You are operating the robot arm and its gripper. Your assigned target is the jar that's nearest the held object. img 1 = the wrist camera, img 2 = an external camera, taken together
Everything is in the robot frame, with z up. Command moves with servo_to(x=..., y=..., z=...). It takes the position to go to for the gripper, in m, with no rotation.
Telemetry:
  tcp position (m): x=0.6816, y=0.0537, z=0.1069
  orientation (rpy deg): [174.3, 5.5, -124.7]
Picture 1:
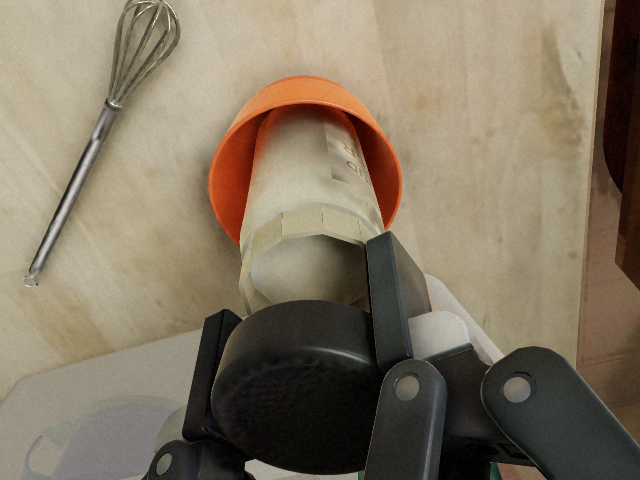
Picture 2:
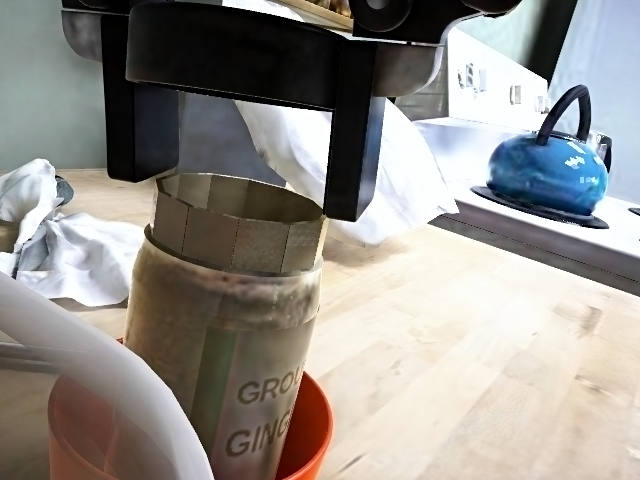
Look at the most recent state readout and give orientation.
[174.3, 5.5, -124.7]
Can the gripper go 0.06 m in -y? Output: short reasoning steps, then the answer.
Now at x=0.6816, y=0.0537, z=0.1069
Move by x=0.0000, y=-0.0600, z=0.0000
x: 0.6816 + 0.0000 = 0.6816
y: 0.0537 - 0.0600 = -0.0063
z: 0.1069 + 0.0000 = 0.1069
=> servo_to(x=0.6816, y=-0.0063, z=0.1069)
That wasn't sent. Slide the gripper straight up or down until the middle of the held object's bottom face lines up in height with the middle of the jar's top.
servo_to(x=0.6816, y=0.0537, z=0.0844)
